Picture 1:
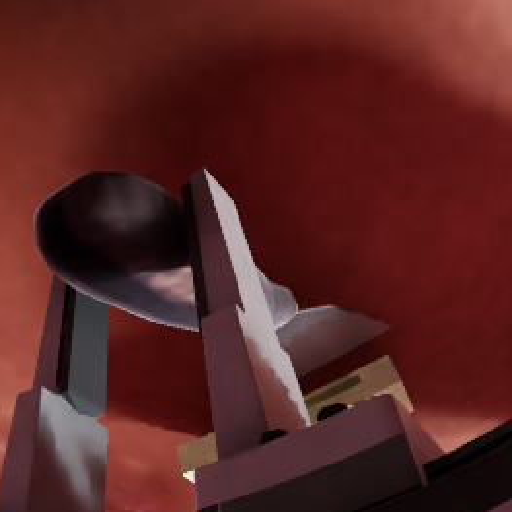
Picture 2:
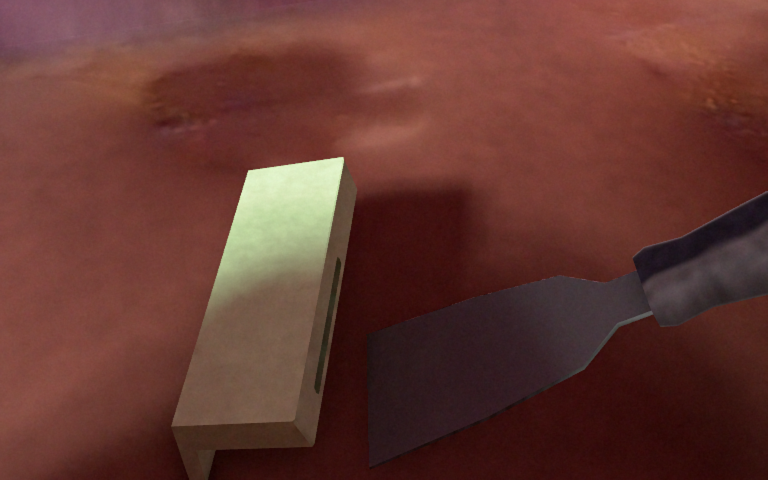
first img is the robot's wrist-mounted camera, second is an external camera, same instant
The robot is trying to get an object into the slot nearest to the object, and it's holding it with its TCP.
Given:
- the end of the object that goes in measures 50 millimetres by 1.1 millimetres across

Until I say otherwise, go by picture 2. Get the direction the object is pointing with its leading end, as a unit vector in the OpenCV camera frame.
[-0.85, 0.39, 0.36]
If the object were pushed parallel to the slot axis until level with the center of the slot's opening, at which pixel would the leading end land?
[326, 399]
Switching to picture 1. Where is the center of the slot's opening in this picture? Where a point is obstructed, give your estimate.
[308, 403]
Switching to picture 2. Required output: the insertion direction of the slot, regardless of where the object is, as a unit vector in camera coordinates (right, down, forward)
[-0.96, 0.10, 0.28]
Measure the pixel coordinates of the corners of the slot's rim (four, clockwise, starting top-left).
[337, 254], [341, 262], [318, 396], [313, 389]
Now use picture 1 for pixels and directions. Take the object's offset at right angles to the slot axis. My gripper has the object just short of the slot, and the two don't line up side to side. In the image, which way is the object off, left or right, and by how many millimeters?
Right, 23.3 mm
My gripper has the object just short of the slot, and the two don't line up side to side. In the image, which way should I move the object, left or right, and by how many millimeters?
Left, 23.3 mm
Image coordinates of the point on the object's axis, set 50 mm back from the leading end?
[307, 336]
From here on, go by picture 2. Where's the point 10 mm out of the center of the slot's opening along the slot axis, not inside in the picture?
[356, 319]
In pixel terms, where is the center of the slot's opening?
[328, 321]
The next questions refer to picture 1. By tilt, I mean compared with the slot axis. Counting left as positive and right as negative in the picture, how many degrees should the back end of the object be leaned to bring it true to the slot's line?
-8°
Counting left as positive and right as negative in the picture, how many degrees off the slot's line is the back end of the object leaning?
8°
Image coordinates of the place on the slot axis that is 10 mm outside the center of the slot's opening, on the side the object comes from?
[302, 395]
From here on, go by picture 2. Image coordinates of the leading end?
[368, 396]
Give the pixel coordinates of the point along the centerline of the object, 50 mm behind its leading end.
[511, 342]
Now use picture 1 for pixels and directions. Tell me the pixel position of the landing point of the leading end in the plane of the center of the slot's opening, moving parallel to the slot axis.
[350, 366]
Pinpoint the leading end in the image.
[343, 353]
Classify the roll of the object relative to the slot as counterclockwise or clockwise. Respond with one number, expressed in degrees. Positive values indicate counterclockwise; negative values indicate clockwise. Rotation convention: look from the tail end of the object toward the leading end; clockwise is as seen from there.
-1
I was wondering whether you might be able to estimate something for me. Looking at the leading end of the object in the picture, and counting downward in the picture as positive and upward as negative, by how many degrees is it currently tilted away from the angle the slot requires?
-17°
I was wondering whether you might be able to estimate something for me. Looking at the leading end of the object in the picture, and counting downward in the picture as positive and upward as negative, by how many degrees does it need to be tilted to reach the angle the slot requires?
+17°
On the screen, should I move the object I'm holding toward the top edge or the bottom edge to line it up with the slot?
bottom
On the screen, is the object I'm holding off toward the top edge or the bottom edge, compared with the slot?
top
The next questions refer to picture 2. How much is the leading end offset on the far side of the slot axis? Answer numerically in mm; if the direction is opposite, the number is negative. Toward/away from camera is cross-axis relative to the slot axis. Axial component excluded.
-5.4
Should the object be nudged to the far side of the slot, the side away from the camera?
Yes
